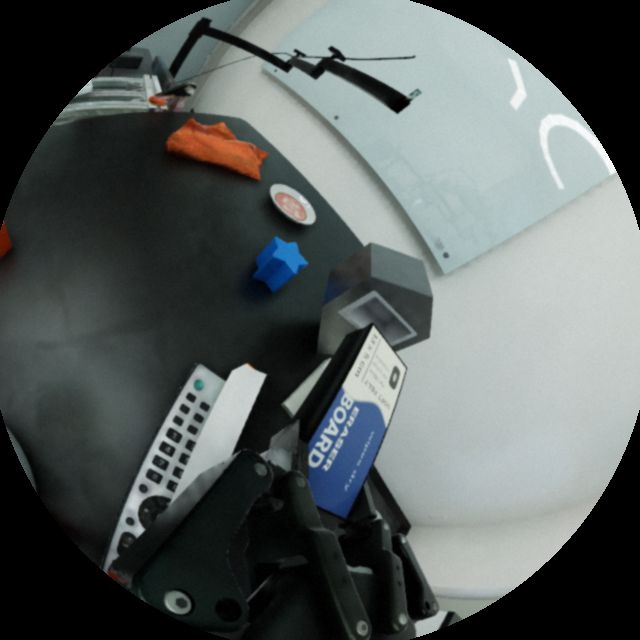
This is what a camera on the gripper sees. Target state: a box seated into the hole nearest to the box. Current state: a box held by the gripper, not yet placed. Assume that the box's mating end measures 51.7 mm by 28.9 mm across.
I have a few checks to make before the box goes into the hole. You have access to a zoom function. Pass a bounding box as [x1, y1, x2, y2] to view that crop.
[240, 230, 500, 490]
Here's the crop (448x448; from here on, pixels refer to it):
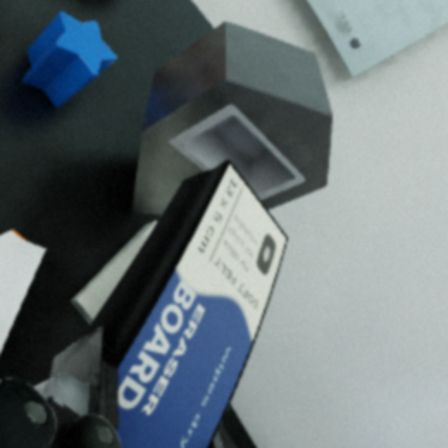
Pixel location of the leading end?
(237, 208)
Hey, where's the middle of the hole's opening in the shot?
(241, 161)
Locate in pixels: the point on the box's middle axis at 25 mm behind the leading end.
(220, 246)
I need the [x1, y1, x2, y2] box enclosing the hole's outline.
[179, 114, 296, 199]
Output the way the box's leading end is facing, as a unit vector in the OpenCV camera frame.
[0.45, -0.57, 0.69]
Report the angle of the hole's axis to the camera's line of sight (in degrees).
49.3
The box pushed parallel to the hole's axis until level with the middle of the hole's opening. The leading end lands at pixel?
(237, 170)
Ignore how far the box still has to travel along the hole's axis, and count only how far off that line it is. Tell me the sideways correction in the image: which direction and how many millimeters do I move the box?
Right, 2 mm
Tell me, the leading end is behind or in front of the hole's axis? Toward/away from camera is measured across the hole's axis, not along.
Behind
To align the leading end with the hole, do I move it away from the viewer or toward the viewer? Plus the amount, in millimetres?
6 mm toward
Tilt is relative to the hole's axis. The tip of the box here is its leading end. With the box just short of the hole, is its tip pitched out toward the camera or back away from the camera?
Back away from the camera
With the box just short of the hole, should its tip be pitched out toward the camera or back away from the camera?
Out toward the camera
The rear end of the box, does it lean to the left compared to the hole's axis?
Yes
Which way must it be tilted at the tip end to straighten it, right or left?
left
